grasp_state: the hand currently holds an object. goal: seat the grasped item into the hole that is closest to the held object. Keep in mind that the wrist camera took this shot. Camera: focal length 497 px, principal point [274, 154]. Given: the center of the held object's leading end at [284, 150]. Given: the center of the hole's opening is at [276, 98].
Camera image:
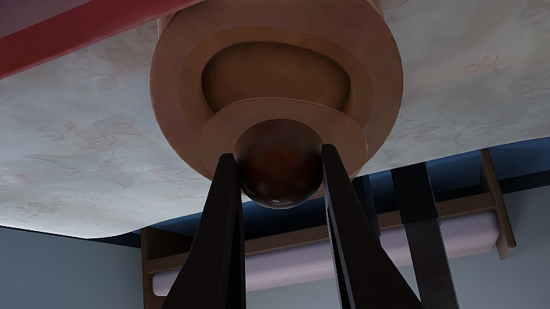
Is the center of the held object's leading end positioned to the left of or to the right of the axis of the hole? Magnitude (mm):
Right, 2.0 mm
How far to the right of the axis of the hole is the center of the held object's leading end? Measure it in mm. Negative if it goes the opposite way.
2.0
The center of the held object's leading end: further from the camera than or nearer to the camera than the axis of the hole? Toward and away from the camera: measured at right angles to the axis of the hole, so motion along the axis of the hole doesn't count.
Further
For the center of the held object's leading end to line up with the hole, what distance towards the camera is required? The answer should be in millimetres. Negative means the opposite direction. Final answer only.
6.0
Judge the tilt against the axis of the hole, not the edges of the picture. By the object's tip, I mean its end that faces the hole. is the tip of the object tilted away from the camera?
no
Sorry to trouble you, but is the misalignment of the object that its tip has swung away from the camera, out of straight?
No
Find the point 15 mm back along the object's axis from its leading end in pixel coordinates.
[287, 184]
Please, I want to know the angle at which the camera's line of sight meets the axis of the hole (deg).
27 degrees
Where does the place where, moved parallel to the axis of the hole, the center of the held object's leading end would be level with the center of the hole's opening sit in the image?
[283, 114]
